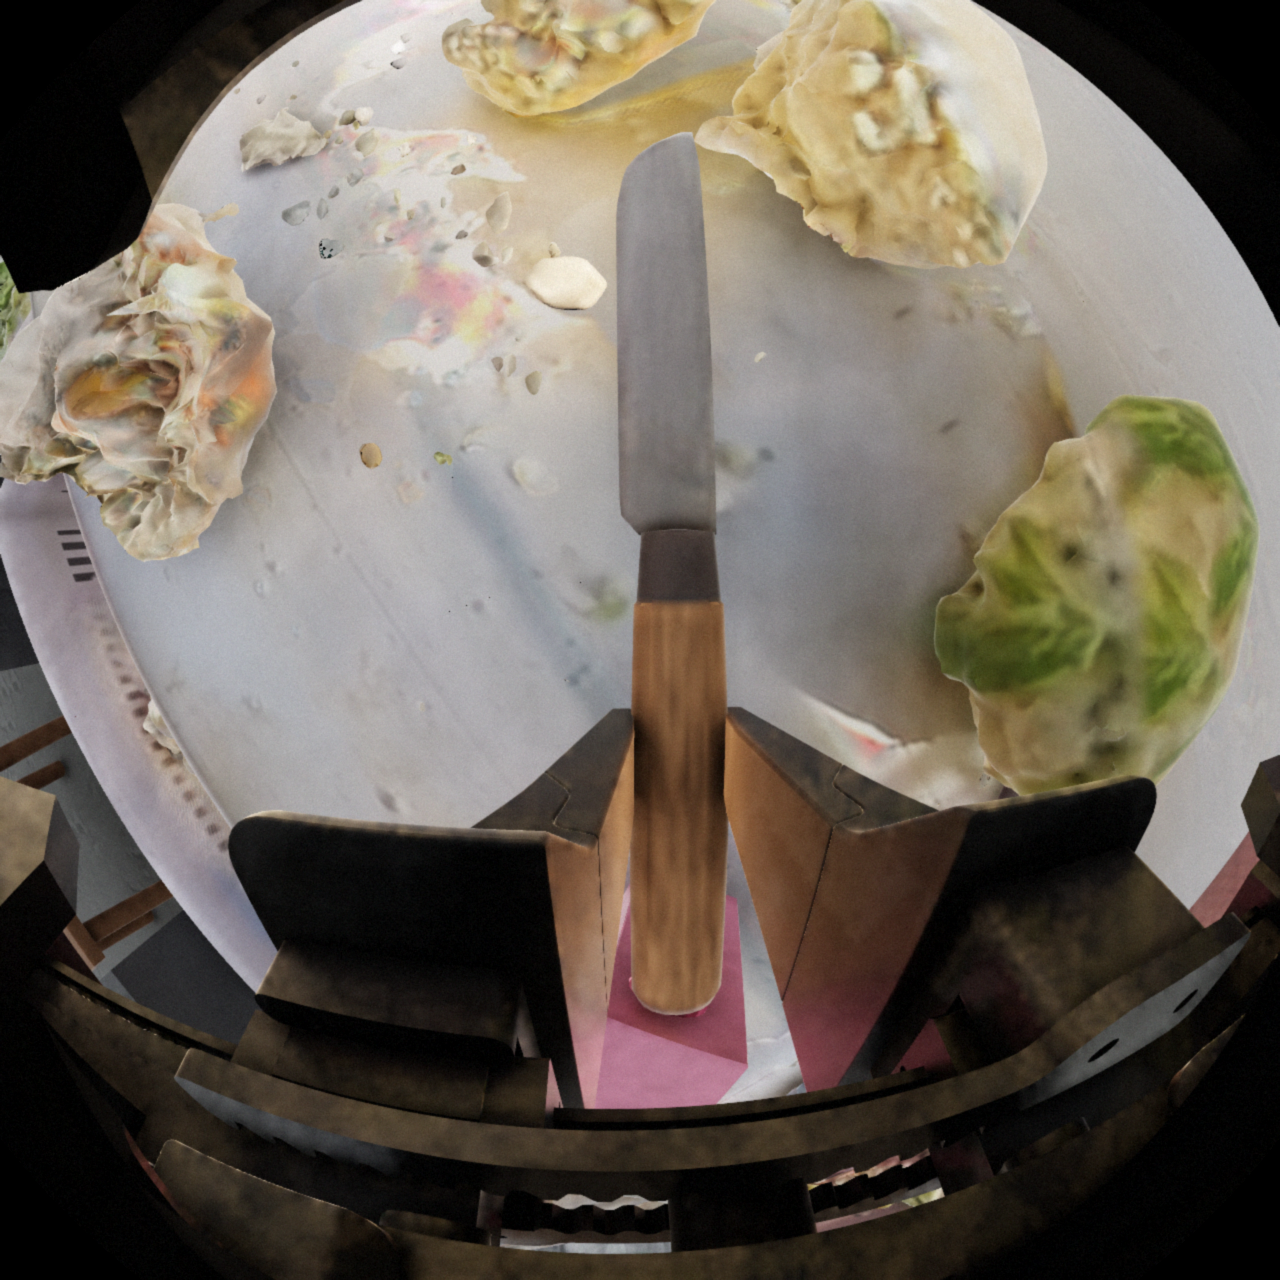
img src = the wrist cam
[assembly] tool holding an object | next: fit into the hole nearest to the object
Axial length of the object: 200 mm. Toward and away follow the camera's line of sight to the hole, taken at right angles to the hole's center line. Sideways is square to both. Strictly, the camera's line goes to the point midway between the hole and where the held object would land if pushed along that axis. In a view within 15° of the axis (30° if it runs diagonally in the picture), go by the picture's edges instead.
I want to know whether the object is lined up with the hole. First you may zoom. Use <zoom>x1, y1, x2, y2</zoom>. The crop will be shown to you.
<zoom>520, 740, 940, 1160</zoom>
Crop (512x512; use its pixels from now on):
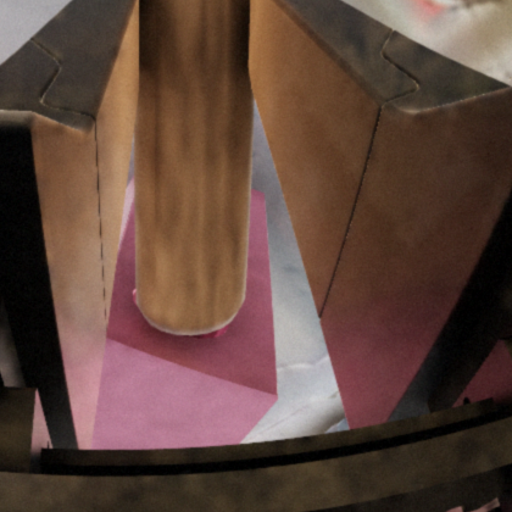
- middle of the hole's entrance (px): [181, 309]
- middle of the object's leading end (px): [190, 315]
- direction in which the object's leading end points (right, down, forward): [0.02, 0.99, 0.15]
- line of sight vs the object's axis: 44 degrees
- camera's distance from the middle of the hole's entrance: 15.4 cm
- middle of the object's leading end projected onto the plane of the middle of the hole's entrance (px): [180, 330]
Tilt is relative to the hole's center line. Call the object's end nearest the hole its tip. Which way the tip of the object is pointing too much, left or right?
It points too much to the right.
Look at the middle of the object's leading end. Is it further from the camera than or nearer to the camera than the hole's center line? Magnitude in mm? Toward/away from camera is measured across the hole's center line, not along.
6.6 mm nearer
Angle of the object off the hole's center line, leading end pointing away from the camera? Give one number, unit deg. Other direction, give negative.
13
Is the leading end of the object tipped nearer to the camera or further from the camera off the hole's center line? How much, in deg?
13 degrees further
